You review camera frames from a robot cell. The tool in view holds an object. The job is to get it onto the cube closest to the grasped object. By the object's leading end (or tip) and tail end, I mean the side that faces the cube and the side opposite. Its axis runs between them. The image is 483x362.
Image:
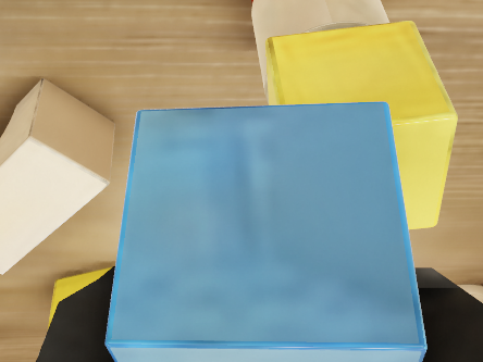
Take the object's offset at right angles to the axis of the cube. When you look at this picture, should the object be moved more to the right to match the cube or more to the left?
right
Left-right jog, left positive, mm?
-17.4 mm
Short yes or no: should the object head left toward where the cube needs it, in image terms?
No
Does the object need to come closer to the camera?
No.
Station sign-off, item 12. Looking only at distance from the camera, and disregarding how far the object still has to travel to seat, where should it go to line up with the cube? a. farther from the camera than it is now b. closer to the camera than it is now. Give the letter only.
a
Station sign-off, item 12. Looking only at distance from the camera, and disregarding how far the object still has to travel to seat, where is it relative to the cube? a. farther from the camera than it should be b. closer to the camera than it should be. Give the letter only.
b
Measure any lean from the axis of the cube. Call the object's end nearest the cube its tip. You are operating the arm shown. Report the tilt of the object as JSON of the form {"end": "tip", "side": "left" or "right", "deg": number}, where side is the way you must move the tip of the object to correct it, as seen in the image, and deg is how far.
{"end": "tip", "side": "left", "deg": 7.6}
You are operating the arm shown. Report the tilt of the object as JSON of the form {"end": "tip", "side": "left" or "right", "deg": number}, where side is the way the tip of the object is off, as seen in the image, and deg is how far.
{"end": "tip", "side": "right", "deg": 7.6}
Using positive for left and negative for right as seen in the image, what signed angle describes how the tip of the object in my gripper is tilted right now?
-7.6°
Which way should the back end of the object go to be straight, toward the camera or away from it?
Toward the camera, by 6.4°.
